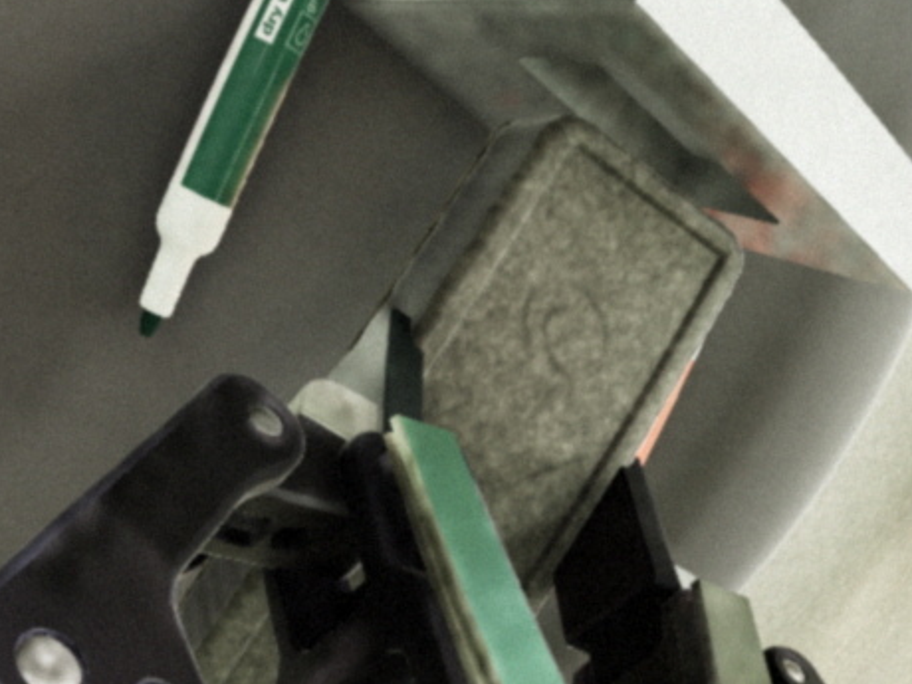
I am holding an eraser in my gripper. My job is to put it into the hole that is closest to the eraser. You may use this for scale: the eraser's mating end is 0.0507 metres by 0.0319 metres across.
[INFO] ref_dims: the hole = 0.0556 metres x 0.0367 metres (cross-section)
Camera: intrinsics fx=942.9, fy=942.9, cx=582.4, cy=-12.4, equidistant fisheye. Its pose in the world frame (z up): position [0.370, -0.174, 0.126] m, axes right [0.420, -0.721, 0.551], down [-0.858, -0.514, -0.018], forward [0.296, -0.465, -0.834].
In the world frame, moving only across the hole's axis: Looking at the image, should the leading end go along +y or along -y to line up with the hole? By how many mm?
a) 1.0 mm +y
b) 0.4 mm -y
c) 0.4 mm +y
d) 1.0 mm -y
d

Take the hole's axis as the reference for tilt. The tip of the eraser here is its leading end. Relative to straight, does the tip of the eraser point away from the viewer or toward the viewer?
away

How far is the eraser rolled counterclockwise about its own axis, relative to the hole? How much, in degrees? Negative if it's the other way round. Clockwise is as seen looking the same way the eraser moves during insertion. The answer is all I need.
11

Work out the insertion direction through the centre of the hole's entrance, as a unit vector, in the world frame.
[0.99, -0.15, 0.00]

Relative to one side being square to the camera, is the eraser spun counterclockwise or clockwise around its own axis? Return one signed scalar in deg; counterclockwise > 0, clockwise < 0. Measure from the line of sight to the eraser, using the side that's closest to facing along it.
-25

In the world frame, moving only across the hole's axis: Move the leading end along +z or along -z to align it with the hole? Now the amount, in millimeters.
-z, 1.2 mm

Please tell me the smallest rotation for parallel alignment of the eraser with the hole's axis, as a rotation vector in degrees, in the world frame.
[0, -2, 0]

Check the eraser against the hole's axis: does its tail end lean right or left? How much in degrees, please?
Right, 1°

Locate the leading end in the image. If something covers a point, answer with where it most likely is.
[628, 175]

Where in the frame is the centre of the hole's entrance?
[649, 142]

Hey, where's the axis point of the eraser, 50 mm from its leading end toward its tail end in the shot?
[494, 393]

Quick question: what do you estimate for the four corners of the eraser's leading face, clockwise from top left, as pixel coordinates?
[512, 113], [580, 106], [750, 239], [665, 229]

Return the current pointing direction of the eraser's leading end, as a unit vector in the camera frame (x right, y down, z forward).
[0.51, -0.77, 0.39]

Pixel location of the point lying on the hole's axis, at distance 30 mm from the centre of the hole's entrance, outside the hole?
[570, 268]

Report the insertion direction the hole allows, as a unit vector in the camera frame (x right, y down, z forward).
[0.53, -0.77, 0.36]

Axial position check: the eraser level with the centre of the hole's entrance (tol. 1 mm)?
No

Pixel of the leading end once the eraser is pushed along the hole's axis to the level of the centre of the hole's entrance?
[650, 140]

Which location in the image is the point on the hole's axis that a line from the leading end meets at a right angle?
[628, 177]

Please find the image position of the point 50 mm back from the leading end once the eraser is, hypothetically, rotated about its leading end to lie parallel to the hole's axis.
[490, 390]
